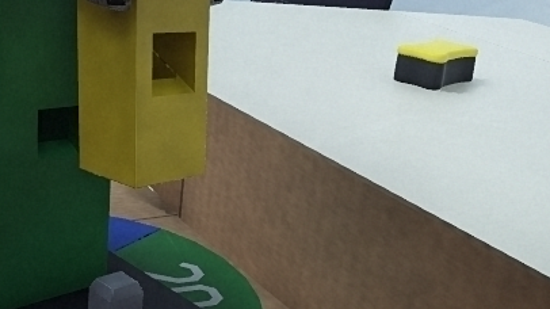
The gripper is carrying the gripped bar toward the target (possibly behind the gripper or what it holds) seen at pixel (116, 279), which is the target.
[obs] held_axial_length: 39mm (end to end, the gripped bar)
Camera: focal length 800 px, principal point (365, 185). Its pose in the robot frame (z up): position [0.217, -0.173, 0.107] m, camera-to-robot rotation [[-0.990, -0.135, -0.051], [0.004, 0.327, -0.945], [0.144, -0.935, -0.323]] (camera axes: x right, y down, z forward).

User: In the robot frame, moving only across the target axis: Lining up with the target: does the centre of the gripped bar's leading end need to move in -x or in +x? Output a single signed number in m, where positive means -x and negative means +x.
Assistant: -0.0032
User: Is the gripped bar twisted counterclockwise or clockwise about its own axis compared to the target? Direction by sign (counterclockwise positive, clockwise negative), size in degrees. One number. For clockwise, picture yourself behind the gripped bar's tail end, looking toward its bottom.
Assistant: 3
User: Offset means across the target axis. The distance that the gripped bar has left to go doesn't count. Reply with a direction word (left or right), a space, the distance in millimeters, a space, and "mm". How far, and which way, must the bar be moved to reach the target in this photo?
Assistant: left 3.2 mm
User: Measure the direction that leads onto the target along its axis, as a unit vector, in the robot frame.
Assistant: [0.00, 0.00, -1.00]
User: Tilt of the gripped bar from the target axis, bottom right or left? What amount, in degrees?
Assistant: 3° right
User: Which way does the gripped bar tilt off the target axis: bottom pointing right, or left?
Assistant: right
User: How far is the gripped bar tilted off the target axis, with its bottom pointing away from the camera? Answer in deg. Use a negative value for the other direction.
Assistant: -4
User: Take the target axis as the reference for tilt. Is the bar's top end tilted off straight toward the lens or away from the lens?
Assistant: Away from the lens, 4 degrees.
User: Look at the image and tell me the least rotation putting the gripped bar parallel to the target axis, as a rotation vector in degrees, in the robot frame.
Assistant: [-3, -3, 0]
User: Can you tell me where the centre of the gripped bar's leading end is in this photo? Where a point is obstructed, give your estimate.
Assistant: (143, 171)
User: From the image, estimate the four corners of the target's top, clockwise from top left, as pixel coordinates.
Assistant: (91, 276), (121, 268), (141, 281), (111, 290)
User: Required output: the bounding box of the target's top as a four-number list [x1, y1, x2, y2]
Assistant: [91, 268, 141, 290]
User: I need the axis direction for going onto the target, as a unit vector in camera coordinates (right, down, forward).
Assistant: [-0.14, 0.94, 0.32]
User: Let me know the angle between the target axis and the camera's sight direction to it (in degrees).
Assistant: 63
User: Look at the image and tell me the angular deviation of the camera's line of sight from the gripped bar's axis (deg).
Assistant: 74
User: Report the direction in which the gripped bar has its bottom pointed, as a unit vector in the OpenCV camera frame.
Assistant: [-0.08, 0.96, 0.28]
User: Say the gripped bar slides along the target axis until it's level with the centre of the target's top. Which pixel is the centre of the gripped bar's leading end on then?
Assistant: (136, 279)
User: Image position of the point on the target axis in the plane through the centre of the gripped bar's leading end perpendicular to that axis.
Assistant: (122, 170)
